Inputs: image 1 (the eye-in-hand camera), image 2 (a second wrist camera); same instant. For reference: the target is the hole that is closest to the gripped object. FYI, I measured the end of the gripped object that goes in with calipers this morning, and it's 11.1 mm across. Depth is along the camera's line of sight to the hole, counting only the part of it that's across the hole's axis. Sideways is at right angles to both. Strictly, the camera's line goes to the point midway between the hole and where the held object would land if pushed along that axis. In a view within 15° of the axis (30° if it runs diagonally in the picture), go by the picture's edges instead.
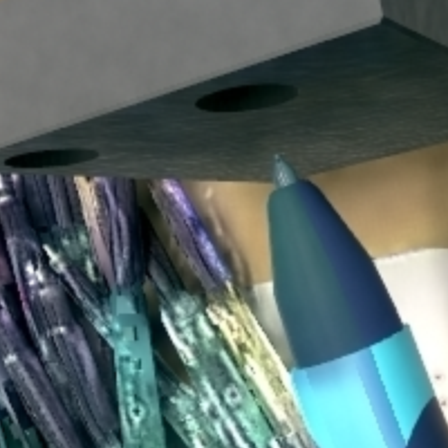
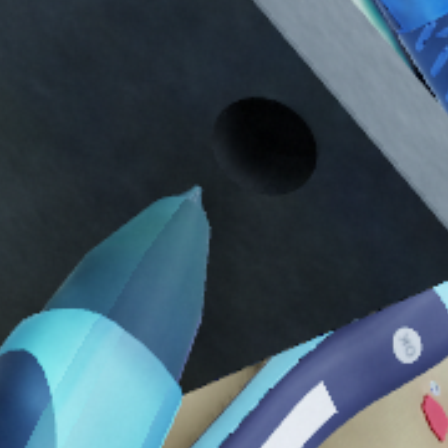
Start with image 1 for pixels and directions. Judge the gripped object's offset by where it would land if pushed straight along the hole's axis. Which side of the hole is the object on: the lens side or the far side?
the far side
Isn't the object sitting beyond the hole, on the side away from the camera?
Yes
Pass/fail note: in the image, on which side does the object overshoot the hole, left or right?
Right
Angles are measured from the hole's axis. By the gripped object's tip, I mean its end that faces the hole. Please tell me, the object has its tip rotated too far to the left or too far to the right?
Too far to the left.
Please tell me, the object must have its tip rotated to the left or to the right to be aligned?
To the right.
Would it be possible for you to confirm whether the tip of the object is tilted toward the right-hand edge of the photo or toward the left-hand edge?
It is tilted toward the left-hand edge.
